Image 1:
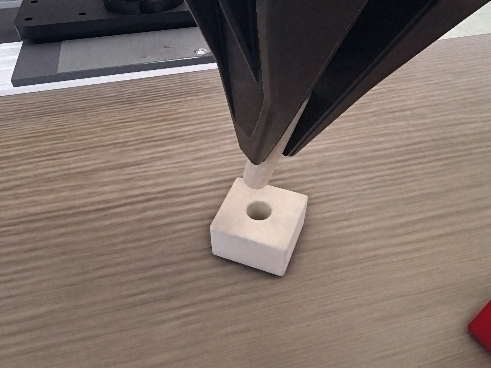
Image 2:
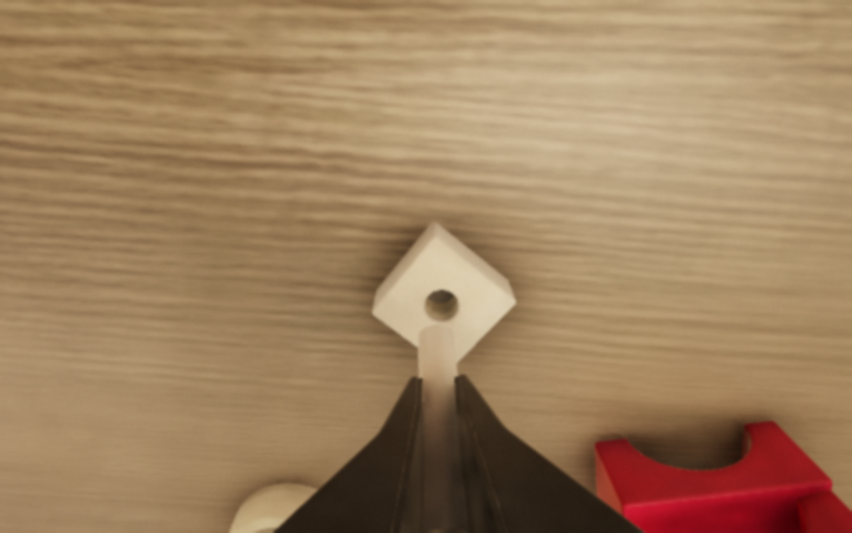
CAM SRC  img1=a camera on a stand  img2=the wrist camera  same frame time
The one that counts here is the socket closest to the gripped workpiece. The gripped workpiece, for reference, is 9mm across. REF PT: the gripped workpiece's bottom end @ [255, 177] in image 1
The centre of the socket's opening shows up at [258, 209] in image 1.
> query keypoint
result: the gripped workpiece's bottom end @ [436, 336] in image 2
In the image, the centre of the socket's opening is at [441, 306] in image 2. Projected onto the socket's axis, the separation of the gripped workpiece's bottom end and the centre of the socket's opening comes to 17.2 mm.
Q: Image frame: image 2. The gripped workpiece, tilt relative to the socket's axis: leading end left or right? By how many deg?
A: 0 degrees
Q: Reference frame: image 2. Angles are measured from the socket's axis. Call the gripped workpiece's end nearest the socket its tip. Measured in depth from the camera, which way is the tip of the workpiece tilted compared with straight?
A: Toward the camera
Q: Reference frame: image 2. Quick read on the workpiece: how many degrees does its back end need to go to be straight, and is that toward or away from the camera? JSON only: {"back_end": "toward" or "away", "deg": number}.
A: {"back_end": "toward", "deg": 23}
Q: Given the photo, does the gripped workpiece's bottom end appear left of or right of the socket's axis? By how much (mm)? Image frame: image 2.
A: 1.8 mm left
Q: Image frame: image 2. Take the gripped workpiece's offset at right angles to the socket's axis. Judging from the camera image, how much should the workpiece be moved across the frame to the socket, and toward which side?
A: 1.8 mm toward the right
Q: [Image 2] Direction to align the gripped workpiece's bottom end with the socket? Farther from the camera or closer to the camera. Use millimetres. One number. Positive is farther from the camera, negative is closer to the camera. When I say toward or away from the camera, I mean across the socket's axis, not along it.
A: -0.2
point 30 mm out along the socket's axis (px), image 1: [261, 146]
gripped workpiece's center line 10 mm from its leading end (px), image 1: [261, 164]
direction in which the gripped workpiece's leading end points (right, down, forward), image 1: [-0.15, 0.41, 0.90]
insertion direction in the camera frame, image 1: [0.00, 0.72, 0.70]
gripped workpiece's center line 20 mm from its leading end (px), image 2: [439, 405]
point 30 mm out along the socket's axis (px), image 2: [445, 360]
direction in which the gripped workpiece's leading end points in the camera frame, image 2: [-0.03, -0.68, 0.74]
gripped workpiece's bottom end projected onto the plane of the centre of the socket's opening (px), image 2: [435, 307]
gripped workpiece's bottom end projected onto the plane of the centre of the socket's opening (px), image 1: [254, 211]
